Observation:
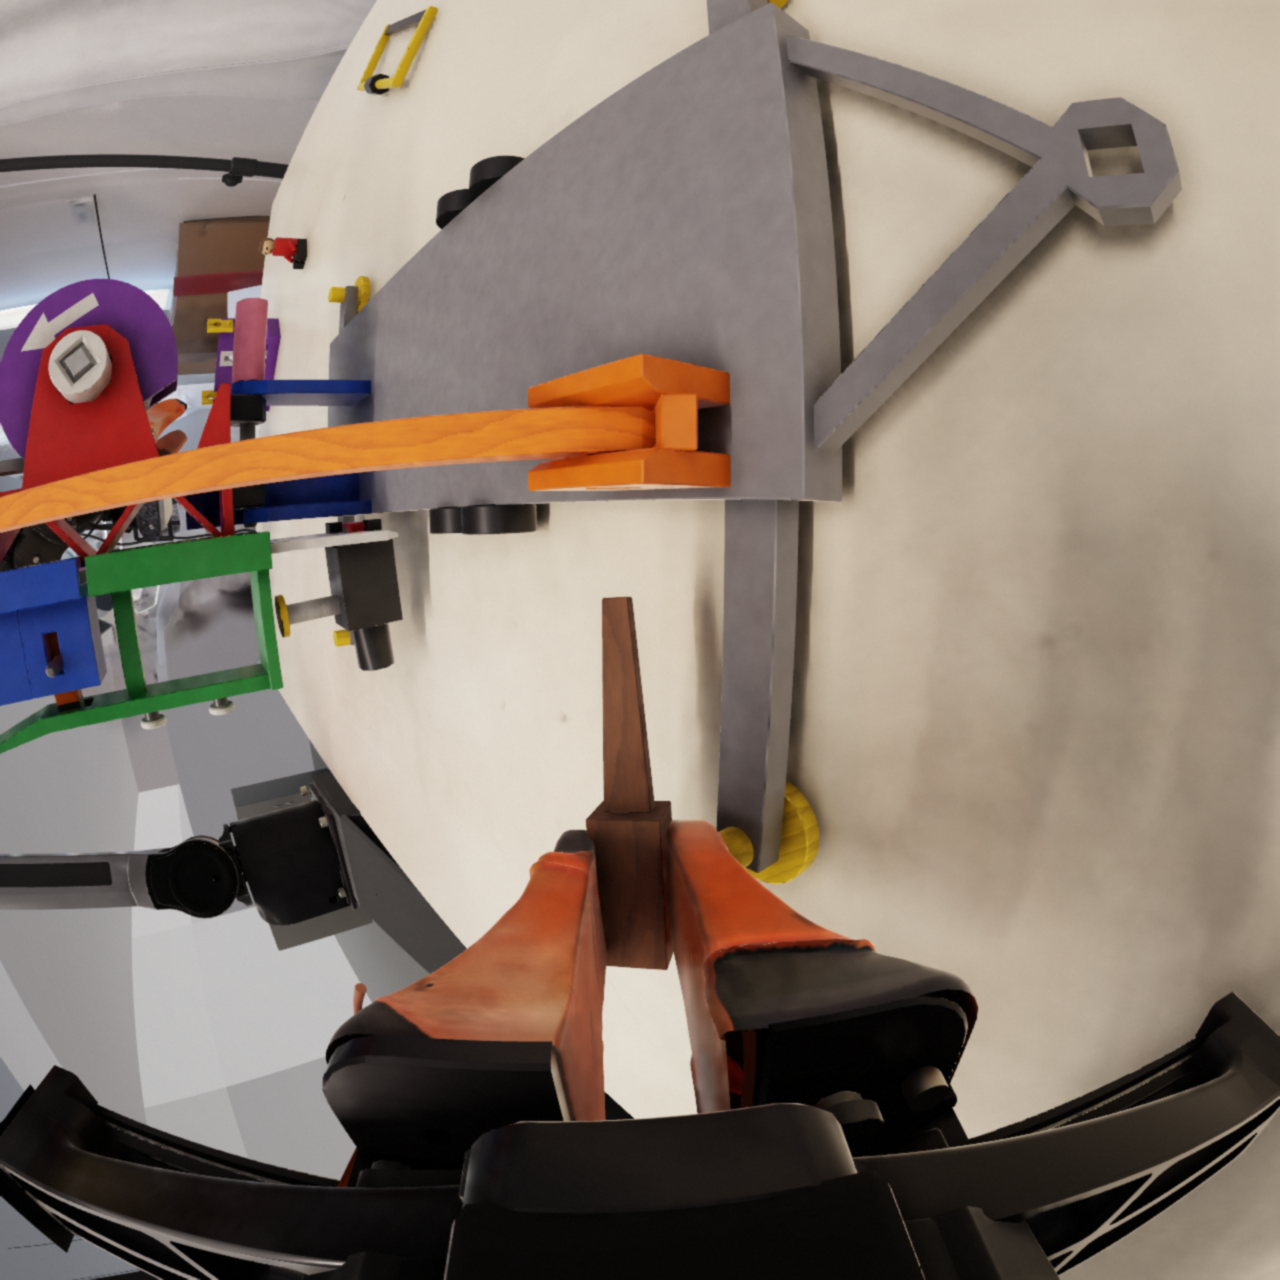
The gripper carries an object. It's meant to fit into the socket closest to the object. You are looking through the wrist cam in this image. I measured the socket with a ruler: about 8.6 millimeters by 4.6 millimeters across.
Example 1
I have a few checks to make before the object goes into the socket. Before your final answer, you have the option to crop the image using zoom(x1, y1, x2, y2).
zoom(440, 400, 820, 780)
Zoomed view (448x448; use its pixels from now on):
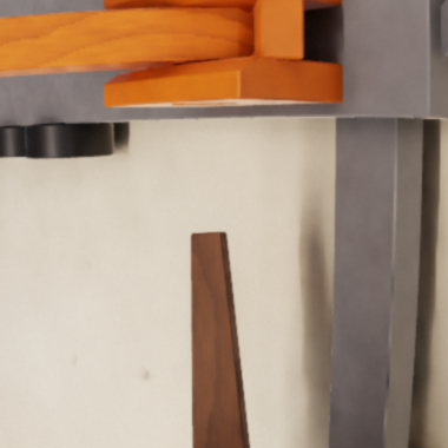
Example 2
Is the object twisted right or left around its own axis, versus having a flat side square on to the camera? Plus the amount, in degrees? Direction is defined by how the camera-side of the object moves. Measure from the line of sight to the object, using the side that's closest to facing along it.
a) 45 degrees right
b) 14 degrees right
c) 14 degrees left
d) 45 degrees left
c
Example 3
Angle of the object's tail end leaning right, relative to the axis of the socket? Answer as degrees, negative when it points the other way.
1
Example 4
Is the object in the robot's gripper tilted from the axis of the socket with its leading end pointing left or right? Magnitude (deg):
Left, 1 degree
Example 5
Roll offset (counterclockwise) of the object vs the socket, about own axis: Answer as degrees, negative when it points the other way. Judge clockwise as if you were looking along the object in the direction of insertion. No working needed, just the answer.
15
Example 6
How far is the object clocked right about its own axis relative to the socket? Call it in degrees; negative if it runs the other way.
-15
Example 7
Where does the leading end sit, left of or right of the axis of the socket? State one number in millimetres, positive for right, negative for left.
0.2
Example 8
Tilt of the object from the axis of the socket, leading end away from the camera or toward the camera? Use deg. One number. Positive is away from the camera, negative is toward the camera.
10
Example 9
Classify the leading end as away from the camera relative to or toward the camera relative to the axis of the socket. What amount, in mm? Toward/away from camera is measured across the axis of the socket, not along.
Hard to tell from this view: somewhere between 16.0 mm toward and 8.0 mm away. I'd look again from closer, or from another side.
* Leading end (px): x=208, y=232
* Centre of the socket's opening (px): x=203, y=103
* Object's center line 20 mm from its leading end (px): x=216, y=360
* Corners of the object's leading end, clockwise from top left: x=189, y=233, x=221, y=231, x=227, y=231, x=196, y=233
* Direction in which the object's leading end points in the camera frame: [-0.05, -1.00, -0.04]
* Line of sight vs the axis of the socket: 88 degrees
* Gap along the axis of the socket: 19.9 mm
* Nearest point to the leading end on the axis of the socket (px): x=207, y=232
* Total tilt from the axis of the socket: 10 degrees
